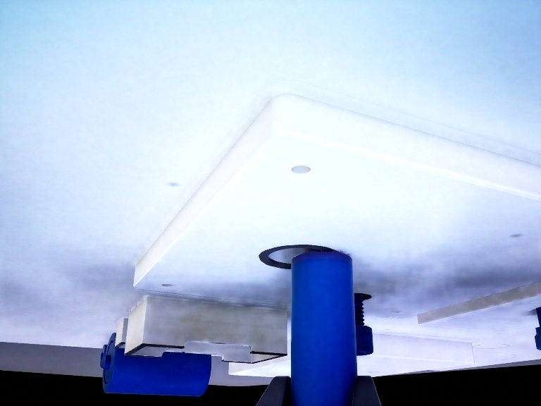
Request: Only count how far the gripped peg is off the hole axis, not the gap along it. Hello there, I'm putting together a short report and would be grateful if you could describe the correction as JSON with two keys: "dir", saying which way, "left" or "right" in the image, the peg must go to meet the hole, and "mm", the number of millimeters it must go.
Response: {"dir": "left", "mm": 5.7}
